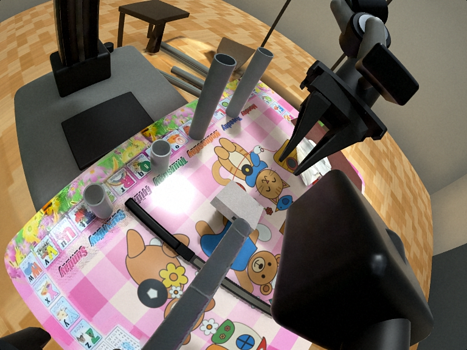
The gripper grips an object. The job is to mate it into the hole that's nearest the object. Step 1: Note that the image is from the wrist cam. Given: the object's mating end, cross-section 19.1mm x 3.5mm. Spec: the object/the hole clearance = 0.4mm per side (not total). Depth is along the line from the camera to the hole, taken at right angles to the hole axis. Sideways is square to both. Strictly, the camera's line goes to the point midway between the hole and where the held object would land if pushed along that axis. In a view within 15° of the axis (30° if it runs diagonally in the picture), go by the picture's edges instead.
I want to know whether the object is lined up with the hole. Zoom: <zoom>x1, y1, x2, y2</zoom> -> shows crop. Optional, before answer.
<zoom>200, 180, 300, 280</zoom>
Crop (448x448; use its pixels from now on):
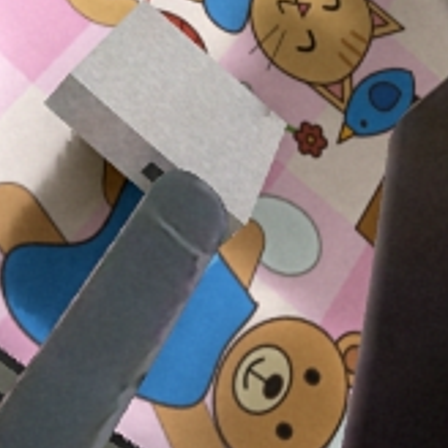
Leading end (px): x=203, y=186
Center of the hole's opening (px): x=178, y=195
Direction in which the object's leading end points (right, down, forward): [0.42, -0.47, 0.78]
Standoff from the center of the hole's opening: 0 mm
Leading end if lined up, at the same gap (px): x=178, y=196
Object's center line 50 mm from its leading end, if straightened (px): x=129, y=325
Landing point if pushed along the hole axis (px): x=204, y=185

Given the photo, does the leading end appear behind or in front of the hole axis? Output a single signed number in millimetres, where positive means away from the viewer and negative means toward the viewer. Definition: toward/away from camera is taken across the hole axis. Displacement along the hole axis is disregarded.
-6

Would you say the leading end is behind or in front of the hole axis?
In front

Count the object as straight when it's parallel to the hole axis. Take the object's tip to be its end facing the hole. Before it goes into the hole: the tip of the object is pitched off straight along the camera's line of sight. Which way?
Toward the lens

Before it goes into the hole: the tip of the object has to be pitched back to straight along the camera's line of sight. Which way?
Away from the lens

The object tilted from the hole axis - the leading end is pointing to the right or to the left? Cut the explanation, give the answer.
Right

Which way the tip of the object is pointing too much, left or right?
It points too much to the right.
